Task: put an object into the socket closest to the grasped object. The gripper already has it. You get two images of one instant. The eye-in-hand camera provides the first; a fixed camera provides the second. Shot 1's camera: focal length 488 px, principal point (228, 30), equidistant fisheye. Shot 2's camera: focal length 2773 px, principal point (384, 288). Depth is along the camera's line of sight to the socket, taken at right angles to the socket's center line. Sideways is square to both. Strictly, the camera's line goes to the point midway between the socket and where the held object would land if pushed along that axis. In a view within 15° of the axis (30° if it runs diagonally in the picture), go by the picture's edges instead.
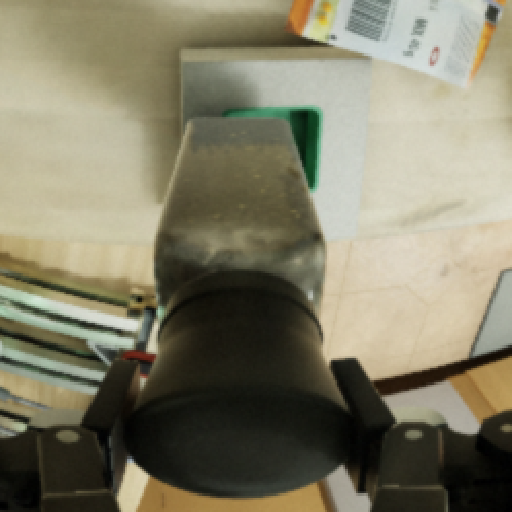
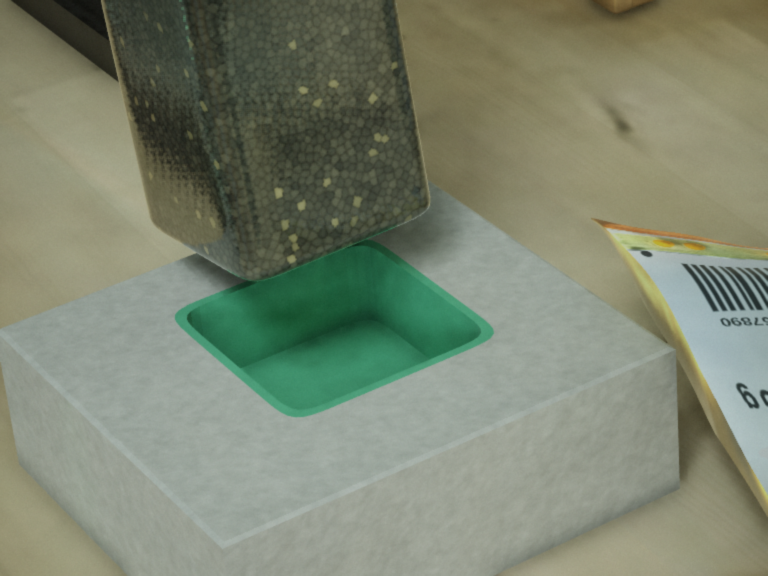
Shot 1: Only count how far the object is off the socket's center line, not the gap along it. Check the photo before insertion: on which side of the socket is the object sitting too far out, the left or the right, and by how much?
The left, 18.3 mm
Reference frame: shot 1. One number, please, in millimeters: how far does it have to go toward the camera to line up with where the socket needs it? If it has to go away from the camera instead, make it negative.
-11.9 mm
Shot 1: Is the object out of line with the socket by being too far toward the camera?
Yes
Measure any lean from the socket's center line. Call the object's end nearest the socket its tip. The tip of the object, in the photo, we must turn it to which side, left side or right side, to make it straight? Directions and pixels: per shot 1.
left
